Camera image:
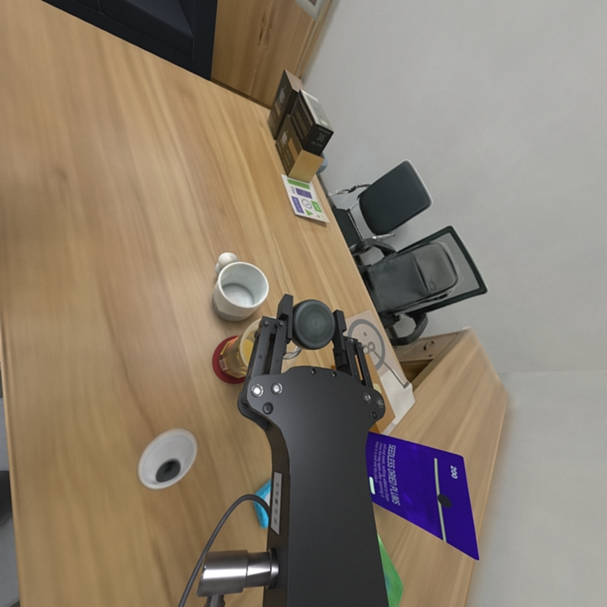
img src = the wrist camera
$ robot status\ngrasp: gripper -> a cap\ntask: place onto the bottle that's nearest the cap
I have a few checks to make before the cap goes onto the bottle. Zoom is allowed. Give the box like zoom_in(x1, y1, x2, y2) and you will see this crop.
zoom_in(260, 280, 360, 380)
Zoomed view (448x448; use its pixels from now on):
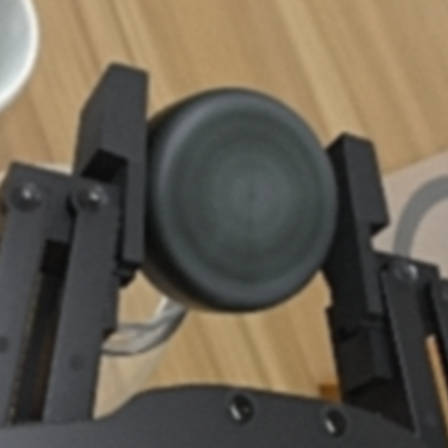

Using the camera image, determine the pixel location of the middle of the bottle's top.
(136, 251)

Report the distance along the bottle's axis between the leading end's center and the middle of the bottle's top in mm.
37 mm

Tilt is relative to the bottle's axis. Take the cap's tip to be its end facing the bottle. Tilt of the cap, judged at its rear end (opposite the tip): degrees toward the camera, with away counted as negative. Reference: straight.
8°

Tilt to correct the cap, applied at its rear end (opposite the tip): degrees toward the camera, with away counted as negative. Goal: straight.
-8°

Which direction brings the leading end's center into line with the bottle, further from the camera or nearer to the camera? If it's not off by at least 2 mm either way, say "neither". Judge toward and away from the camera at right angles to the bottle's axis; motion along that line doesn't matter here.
neither

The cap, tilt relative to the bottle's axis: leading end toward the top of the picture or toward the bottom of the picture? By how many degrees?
up, 6°

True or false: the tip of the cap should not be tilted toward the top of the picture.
True

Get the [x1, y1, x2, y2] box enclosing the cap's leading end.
[115, 95, 308, 313]

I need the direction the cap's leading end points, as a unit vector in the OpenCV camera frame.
[-0.44, 0.19, 0.88]

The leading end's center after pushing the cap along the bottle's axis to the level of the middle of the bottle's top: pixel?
(128, 240)

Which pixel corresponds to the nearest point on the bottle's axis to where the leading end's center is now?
(226, 214)
